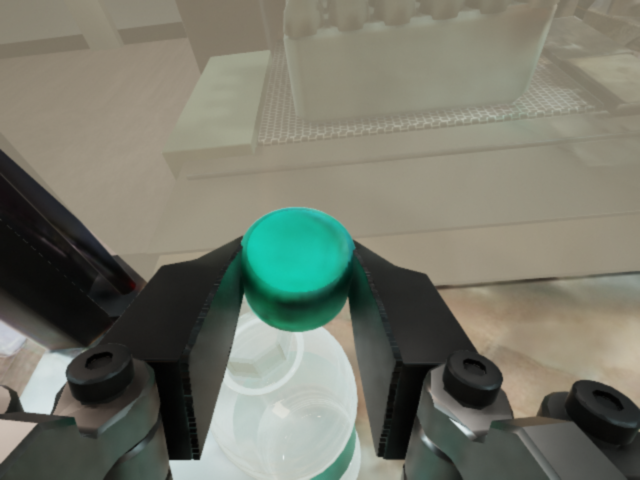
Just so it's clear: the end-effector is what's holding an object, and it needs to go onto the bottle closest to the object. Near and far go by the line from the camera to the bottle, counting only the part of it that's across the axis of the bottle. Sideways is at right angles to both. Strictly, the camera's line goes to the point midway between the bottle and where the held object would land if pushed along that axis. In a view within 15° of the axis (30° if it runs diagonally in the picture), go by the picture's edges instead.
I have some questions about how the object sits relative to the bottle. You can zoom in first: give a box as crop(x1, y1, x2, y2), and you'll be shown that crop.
crop(160, 160, 480, 480)
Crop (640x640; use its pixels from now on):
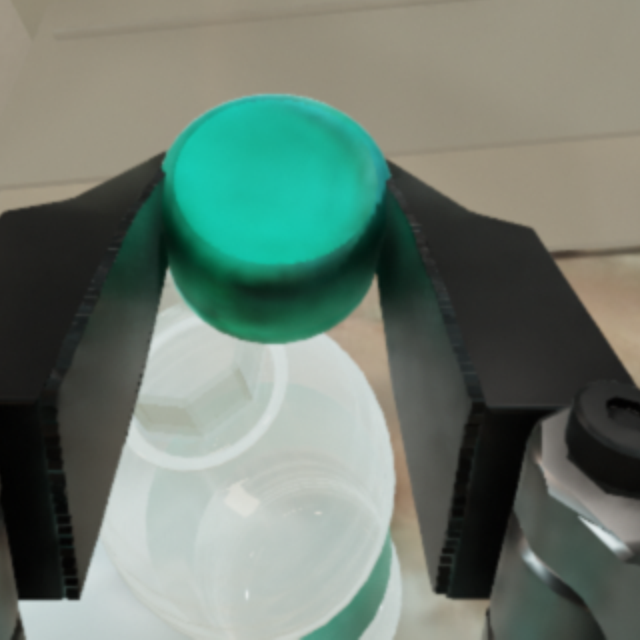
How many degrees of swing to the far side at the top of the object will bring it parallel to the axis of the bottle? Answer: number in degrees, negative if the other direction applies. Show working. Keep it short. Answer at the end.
Leading end at [274, 245]
10 mm back along its center line: [275, 207]
If it were straight, that would be at [263, 202]
The difference has a component of 8.5 px to the near side
At about 5.71 px/mm, that's 8.5 / 5.71 = 1.5 mm
Its top leans asin(1.5 / 10) = 9° that way, so its leading end points to the far side
Answer: 9
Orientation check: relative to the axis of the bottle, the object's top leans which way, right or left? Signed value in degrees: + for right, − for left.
7
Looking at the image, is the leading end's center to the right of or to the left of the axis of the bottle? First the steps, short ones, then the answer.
Leading end at [274, 245], bottle at [175, 333]
Gap along the axis ≈ 16.1 mm
Pushed straight on, it lands at [288, 301]
Its miss has a component of 117.1 px right
Scale that way ≈ 6.24 px/mm
Offset = 117.1 / 6.24 = 18.8 mm
Answer: Right
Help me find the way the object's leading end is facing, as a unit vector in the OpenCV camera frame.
[-0.07, 0.60, 0.79]
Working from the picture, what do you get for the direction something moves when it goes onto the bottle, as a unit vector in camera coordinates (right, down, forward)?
[0.10, 0.67, 0.74]
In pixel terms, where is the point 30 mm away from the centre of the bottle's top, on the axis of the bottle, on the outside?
[116, 222]
